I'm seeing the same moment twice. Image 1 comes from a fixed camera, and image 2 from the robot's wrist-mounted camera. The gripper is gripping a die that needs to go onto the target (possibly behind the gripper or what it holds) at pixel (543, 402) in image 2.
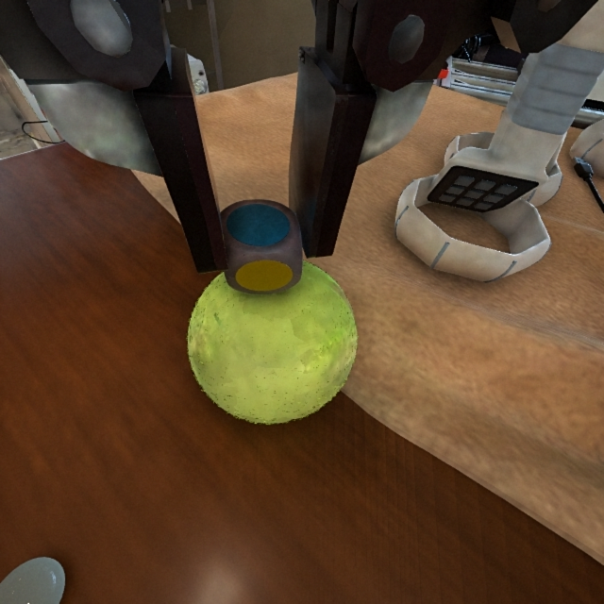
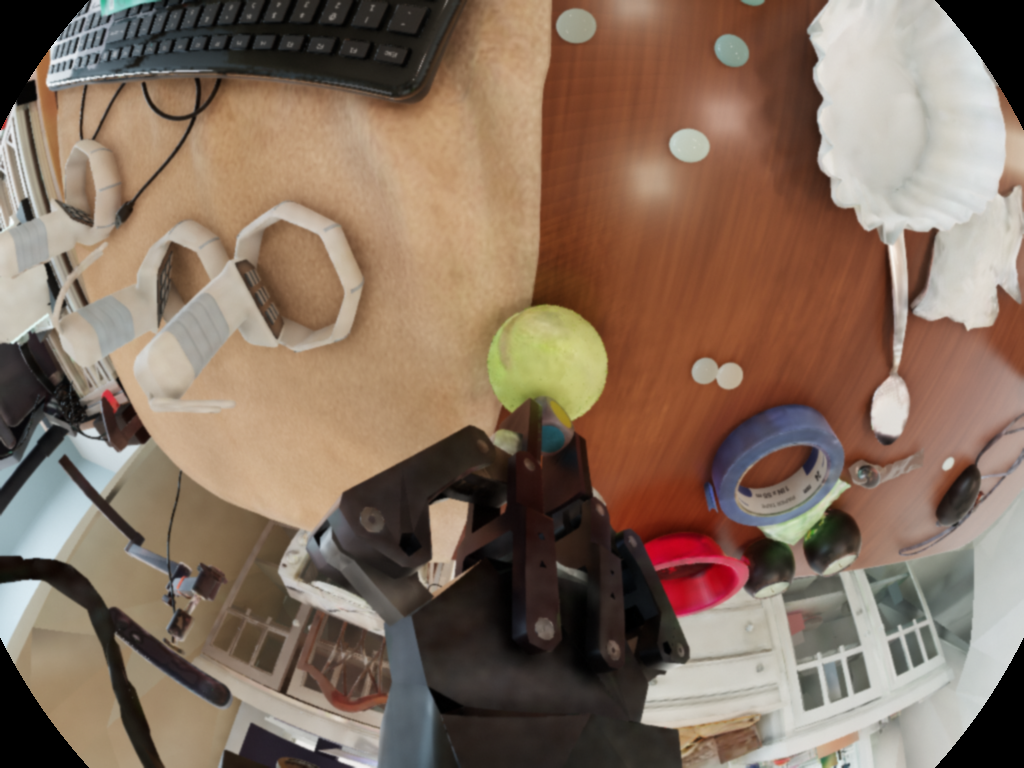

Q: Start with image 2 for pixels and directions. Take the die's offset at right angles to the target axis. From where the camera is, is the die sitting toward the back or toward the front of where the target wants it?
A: back
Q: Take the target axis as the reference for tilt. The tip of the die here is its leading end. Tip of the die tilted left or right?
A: Left
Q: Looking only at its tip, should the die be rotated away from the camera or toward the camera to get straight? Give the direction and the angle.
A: Toward the camera, 6°
